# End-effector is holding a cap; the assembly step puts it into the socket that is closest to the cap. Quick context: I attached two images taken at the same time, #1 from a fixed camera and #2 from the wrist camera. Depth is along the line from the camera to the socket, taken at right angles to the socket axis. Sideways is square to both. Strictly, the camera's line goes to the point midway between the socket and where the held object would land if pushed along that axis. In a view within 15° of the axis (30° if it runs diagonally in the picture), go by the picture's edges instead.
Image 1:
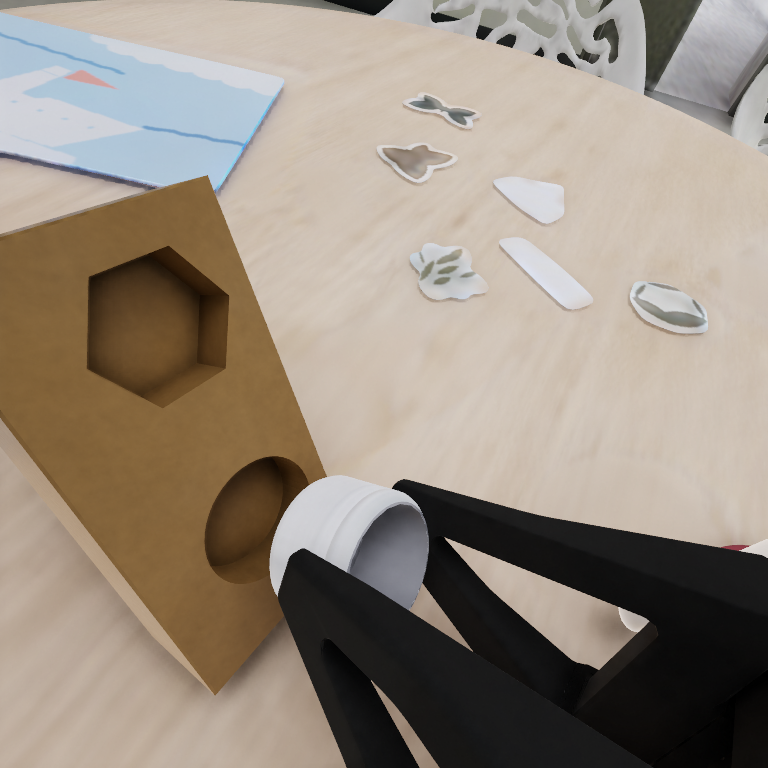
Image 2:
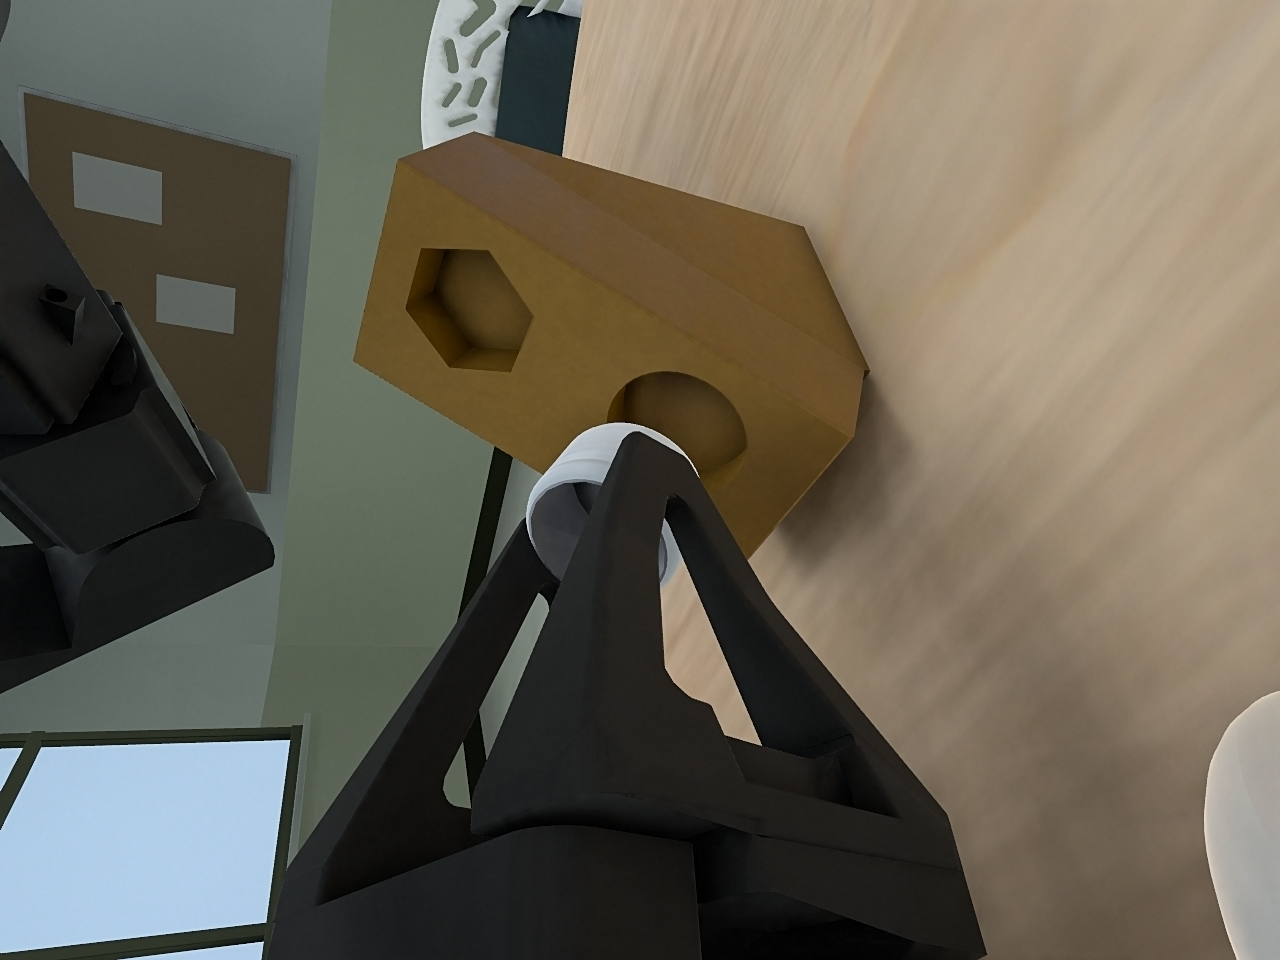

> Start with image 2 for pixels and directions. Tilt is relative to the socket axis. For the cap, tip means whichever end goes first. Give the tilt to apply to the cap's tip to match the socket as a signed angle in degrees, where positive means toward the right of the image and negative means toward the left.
-2.6°

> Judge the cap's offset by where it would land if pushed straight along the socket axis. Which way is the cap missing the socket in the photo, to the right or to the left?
It's missing it to the left.

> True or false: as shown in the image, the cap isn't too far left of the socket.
False

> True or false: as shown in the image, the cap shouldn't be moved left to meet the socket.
True
